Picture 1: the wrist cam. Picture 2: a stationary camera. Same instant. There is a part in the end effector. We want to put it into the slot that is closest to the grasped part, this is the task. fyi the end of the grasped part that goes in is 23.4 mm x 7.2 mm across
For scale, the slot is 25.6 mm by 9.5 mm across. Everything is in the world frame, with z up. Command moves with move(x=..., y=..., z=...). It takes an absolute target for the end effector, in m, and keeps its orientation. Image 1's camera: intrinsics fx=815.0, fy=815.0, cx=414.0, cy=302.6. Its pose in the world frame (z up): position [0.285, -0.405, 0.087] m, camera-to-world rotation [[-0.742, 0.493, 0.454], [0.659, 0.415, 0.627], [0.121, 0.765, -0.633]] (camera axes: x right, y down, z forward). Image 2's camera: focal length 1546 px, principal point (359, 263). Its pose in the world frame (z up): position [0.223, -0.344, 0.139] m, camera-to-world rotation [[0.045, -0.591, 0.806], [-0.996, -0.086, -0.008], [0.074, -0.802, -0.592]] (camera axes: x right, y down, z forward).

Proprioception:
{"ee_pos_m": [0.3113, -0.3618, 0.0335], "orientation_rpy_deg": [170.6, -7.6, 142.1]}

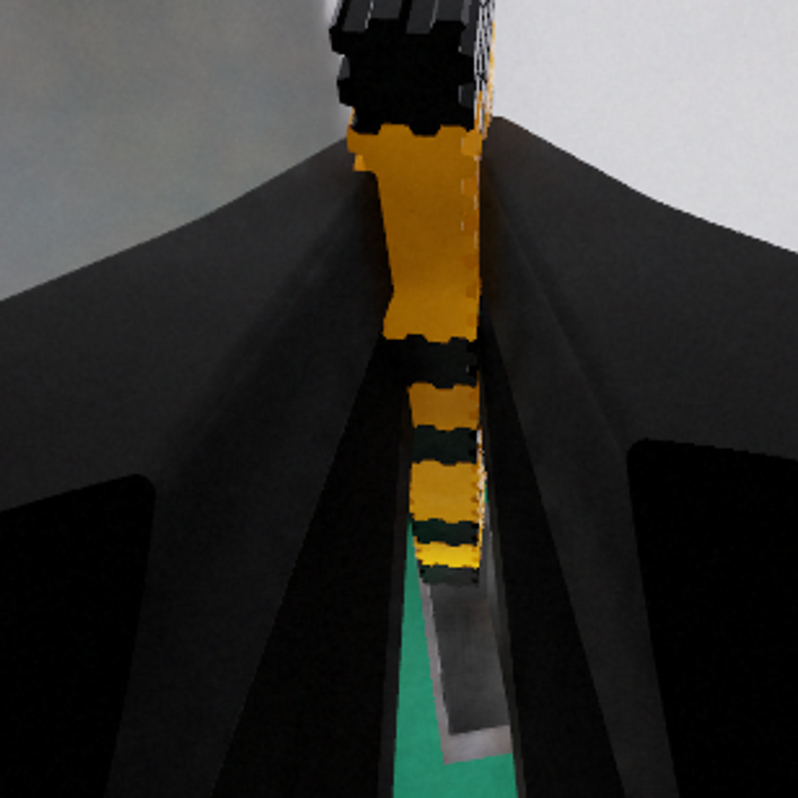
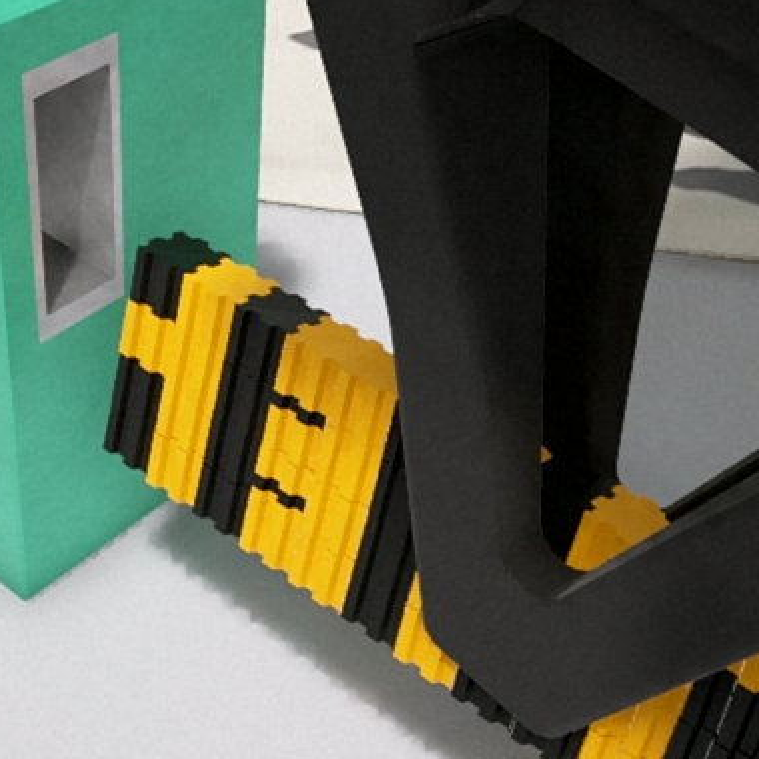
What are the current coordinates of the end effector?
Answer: [0.3113, -0.3618, 0.0335]
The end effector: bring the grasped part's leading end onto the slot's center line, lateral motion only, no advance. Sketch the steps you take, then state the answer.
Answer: Now at [0.3113, -0.3618, 0.0335]
Move by [0.0006, -0.0005, 0.0126]
x: 0.3113 + 0.0006 = 0.3119
y: -0.3618 - 0.0005 = -0.3623
z: 0.0335 + 0.0126 = 0.0461
Final answer: move(x=0.3119, y=-0.3623, z=0.0461)
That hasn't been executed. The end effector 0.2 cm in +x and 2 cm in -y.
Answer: move(x=0.3133, y=-0.3818, z=0.0335)
